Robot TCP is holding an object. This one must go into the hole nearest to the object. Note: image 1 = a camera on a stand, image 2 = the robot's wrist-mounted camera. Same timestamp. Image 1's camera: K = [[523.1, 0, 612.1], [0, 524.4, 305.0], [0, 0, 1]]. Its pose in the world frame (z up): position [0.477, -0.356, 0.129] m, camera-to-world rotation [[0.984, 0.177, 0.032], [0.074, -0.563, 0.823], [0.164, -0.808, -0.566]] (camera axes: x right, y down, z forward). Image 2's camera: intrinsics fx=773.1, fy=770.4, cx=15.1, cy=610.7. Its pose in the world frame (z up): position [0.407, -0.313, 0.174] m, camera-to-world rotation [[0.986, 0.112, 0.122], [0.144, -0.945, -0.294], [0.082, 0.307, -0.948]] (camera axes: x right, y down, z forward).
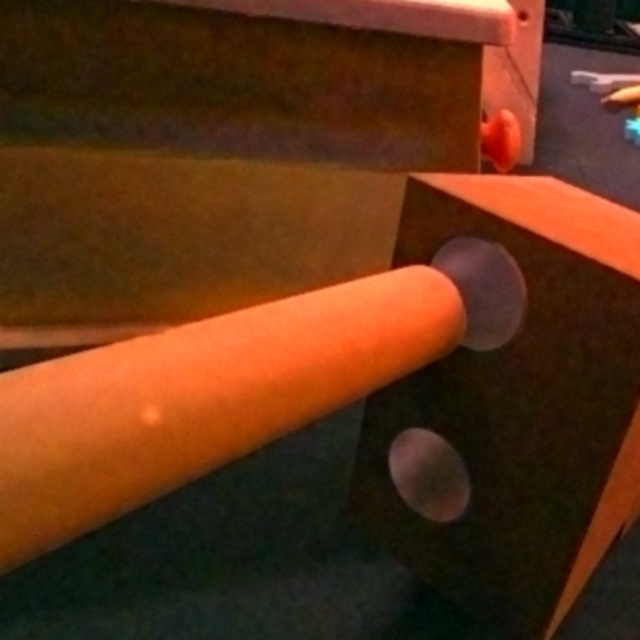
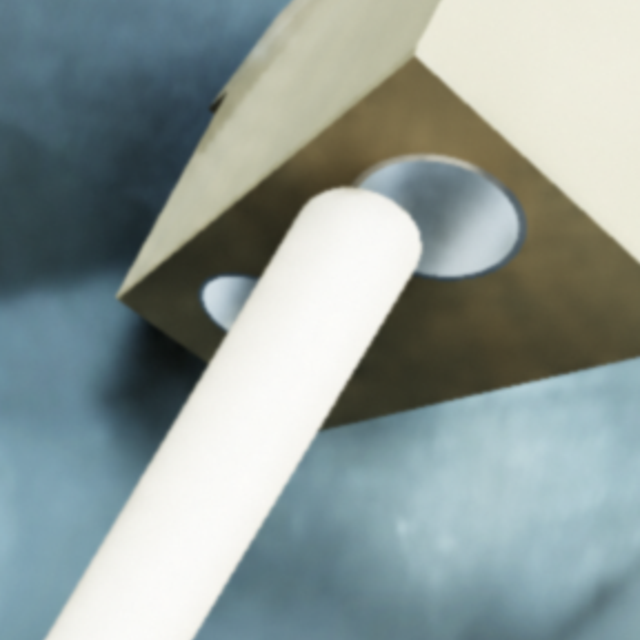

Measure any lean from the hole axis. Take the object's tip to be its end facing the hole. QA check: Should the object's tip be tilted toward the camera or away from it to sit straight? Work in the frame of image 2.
The tip should be tilted 4° away from the camera.
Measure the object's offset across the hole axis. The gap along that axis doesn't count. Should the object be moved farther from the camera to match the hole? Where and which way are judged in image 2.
No
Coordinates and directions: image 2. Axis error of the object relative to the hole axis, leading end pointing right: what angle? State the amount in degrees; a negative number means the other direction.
+2
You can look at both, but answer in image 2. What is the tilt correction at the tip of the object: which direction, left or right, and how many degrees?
Left, 2°
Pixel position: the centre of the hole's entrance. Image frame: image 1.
[473, 295]
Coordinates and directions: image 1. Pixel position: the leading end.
[435, 308]
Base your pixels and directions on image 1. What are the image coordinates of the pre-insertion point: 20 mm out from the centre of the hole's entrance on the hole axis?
[369, 326]
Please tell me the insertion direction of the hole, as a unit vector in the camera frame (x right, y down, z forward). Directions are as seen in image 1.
[0.39, -0.20, 0.90]
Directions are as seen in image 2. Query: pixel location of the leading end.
[366, 222]
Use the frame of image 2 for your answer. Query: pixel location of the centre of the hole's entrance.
[430, 222]
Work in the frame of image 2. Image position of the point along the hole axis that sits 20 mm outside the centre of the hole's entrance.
[350, 374]
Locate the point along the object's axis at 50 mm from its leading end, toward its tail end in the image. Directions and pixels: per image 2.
[152, 593]
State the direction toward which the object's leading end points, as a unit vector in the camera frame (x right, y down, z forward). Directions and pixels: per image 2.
[0.50, -0.87, -0.02]
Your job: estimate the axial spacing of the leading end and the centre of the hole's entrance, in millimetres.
1.5 mm
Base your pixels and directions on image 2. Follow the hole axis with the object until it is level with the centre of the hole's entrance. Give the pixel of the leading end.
[372, 211]
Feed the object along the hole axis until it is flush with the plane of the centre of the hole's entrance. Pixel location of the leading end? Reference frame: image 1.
[442, 306]
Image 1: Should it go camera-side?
Yes.
